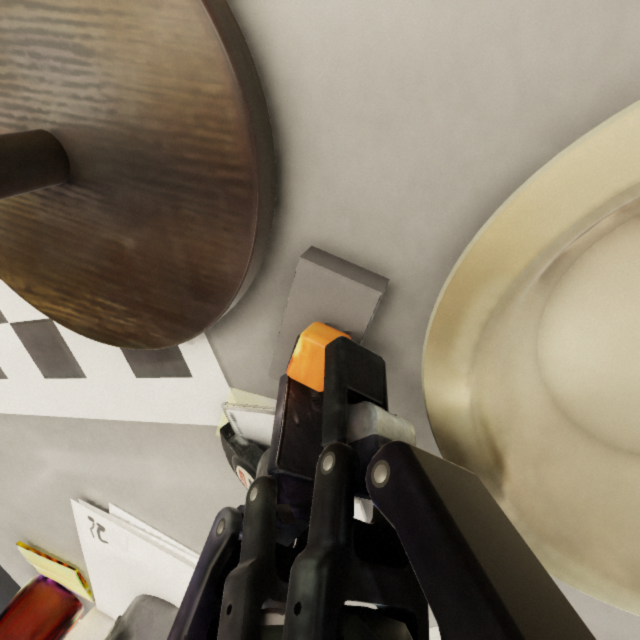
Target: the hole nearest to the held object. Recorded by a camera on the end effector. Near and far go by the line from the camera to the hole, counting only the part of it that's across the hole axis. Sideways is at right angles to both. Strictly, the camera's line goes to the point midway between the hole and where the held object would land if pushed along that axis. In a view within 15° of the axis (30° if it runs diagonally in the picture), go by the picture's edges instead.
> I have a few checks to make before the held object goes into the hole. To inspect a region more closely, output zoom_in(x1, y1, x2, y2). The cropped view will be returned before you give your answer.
zoom_in(250, 240, 440, 430)
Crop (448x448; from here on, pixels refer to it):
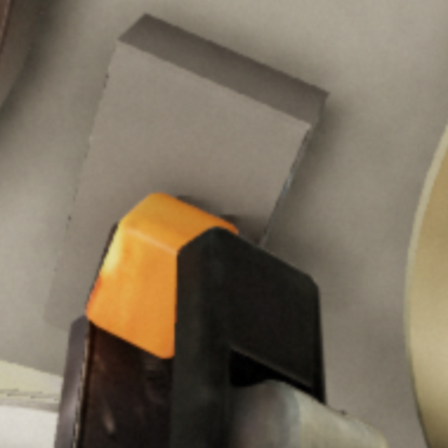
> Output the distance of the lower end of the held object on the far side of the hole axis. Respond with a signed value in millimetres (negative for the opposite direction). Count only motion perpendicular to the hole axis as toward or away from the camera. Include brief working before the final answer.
Leading end at [178, 256], hole at [146, 286]
Gap along the axis ≈ 2.5 mm
Pushed straight in, it lands at [183, 248]
Its miss has a component of 52.5 px to the near side
Scale that way ≈ 4.69 px/mm
Offset = 52.5 / 4.69 = 11.2 mm
So: -11.2
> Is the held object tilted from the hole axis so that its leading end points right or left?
right
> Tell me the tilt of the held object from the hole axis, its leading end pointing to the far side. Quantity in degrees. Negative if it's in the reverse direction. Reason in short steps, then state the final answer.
If it were straight, the held object would be seen about 40° from end-on
It's seen about 37° from end-on
Its tail end leans 40 - 37 = 3° to the near side, so its leading end points to the far side
So: 3
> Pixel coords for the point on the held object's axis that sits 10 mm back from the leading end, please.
[149, 284]
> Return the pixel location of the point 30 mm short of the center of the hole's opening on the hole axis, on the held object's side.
[67, 406]
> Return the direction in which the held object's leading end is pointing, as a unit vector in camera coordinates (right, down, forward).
[0.45, -0.35, 0.82]
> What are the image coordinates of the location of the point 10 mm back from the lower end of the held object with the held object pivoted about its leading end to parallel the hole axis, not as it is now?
[155, 293]
